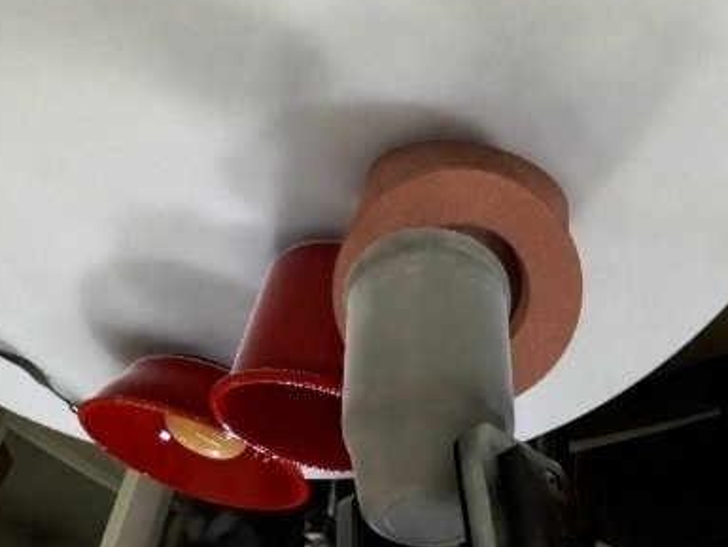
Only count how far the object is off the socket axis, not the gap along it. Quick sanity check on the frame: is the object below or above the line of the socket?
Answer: Above
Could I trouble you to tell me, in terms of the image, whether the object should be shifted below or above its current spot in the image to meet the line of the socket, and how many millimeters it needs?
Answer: Below, 9 mm
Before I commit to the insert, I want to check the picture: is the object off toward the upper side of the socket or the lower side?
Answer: It's off toward the upper side in the picture.
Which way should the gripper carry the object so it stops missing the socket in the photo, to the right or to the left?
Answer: It should carry it to the right.
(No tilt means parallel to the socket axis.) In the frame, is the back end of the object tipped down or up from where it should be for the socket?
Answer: down
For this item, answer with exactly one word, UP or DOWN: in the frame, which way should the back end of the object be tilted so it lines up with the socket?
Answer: UP
